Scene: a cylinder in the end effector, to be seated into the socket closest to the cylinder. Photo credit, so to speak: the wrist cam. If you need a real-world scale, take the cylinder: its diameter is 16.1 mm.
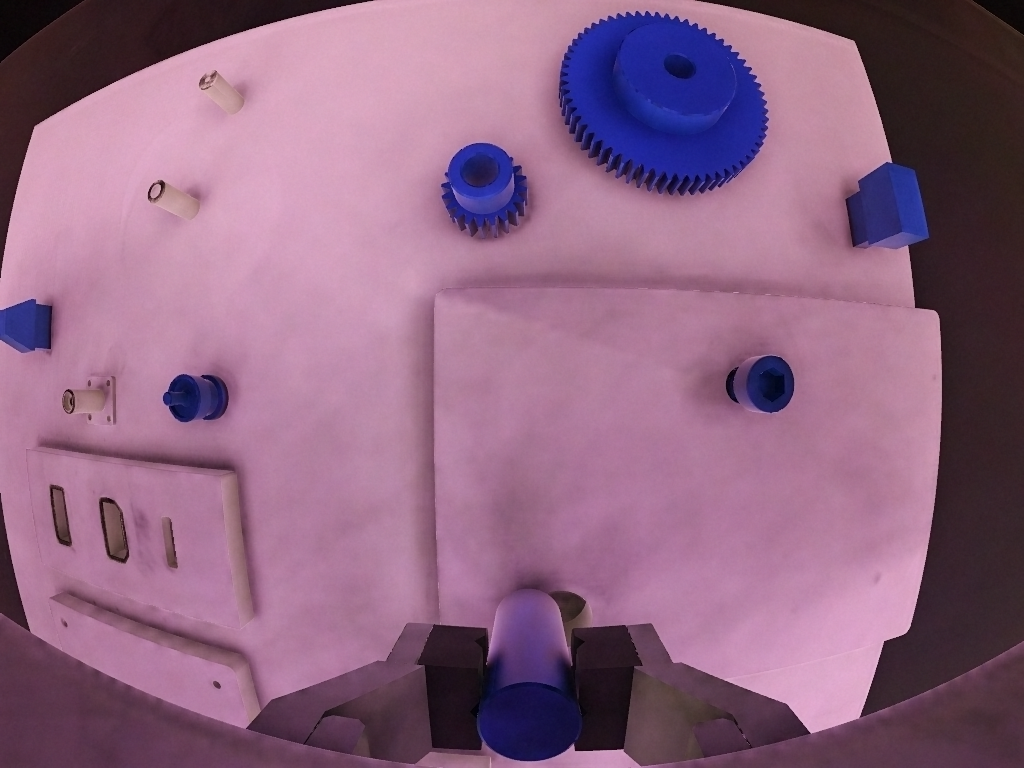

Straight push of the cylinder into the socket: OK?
Not yet. Swing the cylinder's tail end 6.8 deg away from the camera, pivoting on its leading end. Move the cylinder 7.6 mm right and 2.1 mm away from the camera. Then guide it straight in.
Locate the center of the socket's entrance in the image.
x=559, y=620
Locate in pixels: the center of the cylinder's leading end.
x=528, y=617
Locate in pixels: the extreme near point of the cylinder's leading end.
x=526, y=587
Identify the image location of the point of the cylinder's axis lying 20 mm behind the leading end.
x=528, y=650
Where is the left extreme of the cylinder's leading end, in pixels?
x=495, y=619
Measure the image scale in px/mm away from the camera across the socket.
3.4
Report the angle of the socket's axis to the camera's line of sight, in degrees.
28.4
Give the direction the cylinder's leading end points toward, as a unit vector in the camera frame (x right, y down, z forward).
[0.03, 0.12, 0.99]
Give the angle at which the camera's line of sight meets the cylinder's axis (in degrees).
21.0
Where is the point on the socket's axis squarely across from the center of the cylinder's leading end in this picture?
x=559, y=623
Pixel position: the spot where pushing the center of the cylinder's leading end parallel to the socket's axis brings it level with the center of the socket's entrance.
x=528, y=615
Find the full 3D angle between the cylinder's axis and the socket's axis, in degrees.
6.9
